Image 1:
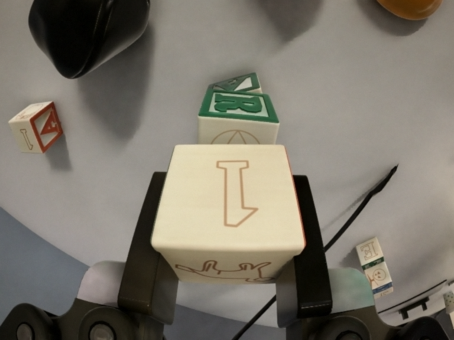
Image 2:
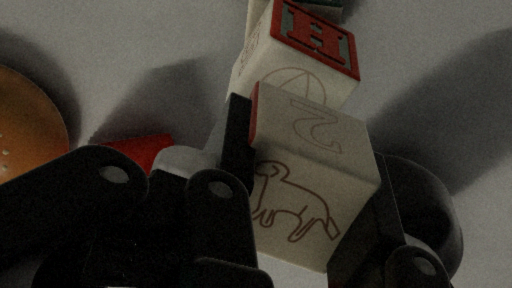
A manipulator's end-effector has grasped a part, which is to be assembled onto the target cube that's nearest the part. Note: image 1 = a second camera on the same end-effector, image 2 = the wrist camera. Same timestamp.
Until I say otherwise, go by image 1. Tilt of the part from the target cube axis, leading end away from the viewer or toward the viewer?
Toward
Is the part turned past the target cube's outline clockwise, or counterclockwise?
counterclockwise
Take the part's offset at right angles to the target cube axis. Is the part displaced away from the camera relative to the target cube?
No
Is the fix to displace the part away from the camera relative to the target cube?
Yes
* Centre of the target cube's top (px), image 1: (235, 153)
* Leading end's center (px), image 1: (230, 177)
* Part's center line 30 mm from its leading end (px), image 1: (227, 271)
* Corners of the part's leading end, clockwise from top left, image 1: (173, 142), (285, 142), (272, 203), (189, 203)
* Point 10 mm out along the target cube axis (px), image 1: (235, 170)
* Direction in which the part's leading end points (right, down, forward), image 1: [0.03, -0.74, 0.68]
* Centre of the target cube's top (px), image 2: (289, 99)
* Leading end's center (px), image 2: (289, 145)
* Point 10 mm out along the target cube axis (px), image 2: (289, 118)
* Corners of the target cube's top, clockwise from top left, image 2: (269, 33), (363, 81), (307, 156), (220, 116)
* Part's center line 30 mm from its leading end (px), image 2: (292, 209)
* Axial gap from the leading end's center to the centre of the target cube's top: 18 mm
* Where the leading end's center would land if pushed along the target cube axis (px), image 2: (290, 109)
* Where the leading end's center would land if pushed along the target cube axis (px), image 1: (231, 147)
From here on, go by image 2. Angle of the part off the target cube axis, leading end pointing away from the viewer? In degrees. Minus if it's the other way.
7
